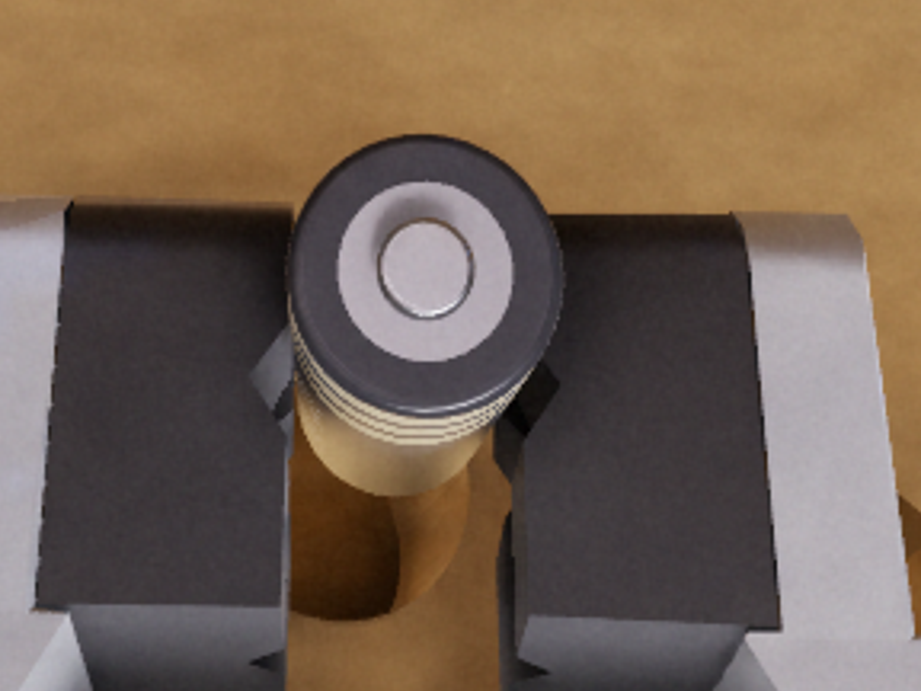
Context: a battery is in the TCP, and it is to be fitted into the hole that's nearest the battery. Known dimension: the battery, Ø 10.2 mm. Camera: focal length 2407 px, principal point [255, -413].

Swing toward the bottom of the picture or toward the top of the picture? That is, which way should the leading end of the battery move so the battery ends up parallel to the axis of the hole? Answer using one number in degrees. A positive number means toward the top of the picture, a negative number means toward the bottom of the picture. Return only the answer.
-15

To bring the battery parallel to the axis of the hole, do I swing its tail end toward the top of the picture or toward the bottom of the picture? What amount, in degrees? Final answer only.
up, 15 degrees

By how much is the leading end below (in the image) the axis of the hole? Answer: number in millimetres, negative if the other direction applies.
-0.8

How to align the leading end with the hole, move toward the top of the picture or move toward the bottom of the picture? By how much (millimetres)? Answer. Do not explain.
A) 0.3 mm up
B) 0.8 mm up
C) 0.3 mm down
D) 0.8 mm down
D

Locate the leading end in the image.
[393, 394]

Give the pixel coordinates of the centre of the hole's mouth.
[332, 470]

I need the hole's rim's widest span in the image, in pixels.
299 px

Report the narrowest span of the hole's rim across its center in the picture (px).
266 px

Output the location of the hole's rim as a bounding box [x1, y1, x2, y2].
[192, 332, 469, 620]

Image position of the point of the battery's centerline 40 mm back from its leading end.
[421, 284]

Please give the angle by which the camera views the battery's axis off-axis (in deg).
6 degrees

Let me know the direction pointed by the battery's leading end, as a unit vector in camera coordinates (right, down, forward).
[0.03, 0.41, 0.91]

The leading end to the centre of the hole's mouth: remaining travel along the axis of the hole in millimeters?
10.0 mm

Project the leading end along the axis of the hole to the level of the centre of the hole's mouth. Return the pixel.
[342, 457]

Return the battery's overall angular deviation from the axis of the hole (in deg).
21 degrees
